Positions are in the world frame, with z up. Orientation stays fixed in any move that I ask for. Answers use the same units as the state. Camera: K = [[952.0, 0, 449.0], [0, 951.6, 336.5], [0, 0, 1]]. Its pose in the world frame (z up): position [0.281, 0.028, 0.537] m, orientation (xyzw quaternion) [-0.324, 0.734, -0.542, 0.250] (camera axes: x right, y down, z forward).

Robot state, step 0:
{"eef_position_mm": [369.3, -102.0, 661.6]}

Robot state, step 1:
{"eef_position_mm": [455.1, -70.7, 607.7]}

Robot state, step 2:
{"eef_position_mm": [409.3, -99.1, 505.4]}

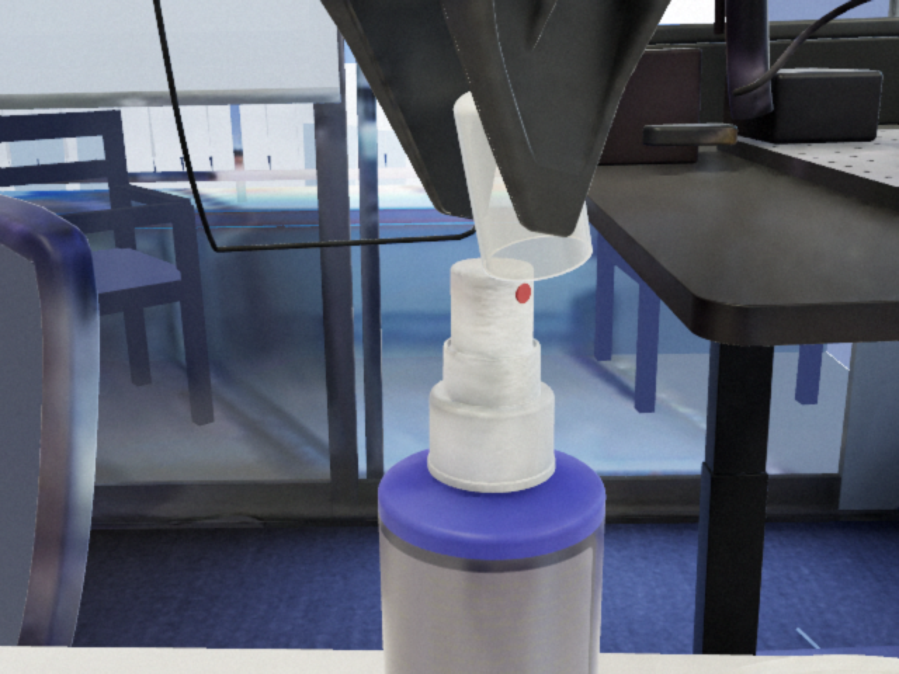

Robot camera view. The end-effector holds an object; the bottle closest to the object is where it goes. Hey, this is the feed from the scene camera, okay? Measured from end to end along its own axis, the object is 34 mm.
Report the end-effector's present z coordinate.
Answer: 505.4

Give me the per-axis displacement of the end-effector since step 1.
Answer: [-45.8, -28.4, -102.3]
